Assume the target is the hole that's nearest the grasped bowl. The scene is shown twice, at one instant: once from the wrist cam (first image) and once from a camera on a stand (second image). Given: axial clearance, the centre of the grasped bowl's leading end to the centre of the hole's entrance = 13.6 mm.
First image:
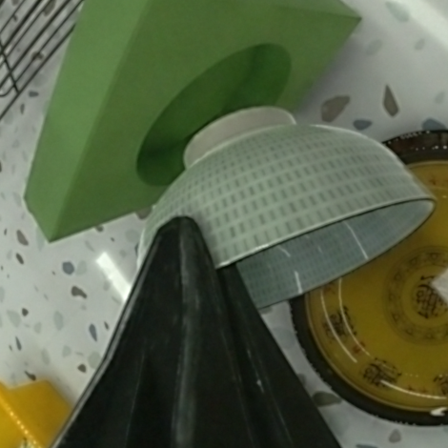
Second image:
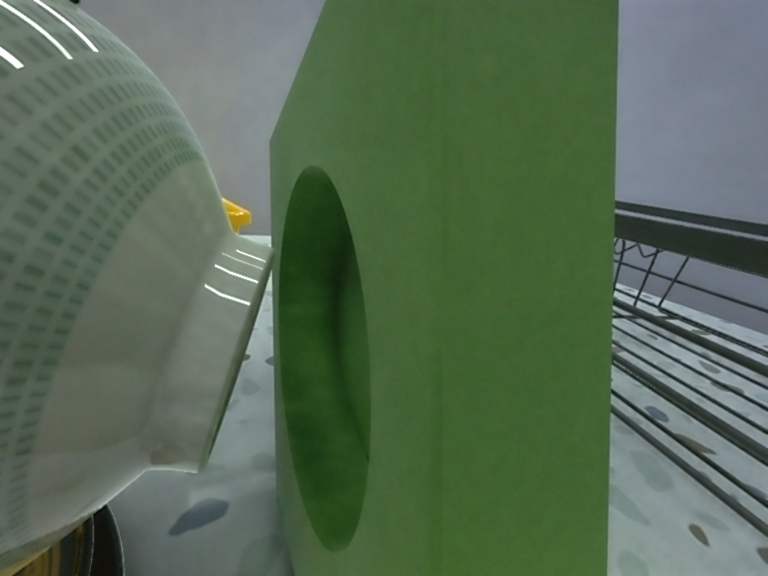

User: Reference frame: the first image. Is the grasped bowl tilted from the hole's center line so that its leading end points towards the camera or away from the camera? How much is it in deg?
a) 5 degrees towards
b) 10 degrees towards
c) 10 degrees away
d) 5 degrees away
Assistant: c
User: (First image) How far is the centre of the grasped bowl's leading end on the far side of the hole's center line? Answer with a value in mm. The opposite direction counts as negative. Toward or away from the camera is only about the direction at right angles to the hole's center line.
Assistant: -0.3
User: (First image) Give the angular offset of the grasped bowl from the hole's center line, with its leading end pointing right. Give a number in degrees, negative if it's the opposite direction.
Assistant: 17
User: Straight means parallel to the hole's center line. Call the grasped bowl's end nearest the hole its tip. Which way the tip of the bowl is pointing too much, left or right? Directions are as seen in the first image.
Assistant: It points too much to the right.
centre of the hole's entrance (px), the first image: x=218, y=120
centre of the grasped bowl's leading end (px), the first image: x=240, y=142
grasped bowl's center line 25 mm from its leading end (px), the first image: x=261, y=196
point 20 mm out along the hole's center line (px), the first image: x=249, y=154
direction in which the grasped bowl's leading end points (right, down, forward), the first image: [-0.31, -0.82, 0.48]
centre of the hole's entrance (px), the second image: x=305, y=346
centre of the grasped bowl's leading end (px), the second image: x=243, y=353
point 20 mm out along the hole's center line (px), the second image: x=210, y=355
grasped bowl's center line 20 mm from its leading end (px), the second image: x=143, y=328
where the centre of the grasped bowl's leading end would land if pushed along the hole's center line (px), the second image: x=305, y=347
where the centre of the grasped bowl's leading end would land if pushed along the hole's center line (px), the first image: x=219, y=119
